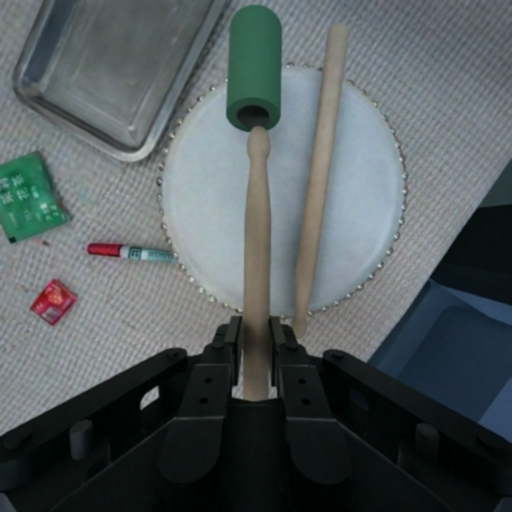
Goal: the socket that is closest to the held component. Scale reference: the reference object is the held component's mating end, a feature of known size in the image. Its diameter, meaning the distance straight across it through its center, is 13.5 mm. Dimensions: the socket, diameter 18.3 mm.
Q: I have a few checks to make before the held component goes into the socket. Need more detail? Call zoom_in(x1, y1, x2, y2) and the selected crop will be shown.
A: zoom_in(180, 90, 340, 250)
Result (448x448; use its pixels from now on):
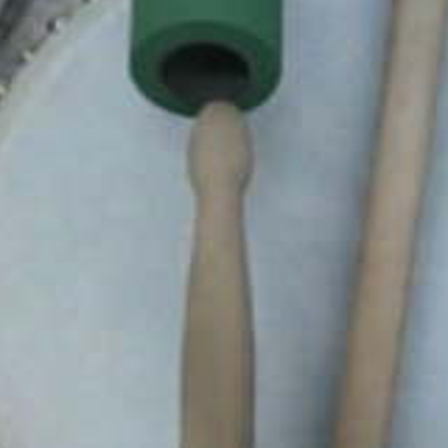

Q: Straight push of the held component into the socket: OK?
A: Not yet. Tilt the held component's rear end 10° towards the camera, pivoting on its leading end. Shift the held component 3 mm left. Then slide it straight in.
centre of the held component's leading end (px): (220, 104)
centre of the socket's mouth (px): (205, 75)
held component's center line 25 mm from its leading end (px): (219, 231)
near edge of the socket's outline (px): (205, 42)
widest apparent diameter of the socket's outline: 91 px
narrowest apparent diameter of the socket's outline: 60 px
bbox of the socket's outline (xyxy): [159, 43, 250, 103]
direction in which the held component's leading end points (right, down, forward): [0.01, -1.00, -0.06]
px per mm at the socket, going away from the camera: 3.3
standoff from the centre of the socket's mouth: 6 mm
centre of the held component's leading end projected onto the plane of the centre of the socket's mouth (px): (221, 76)
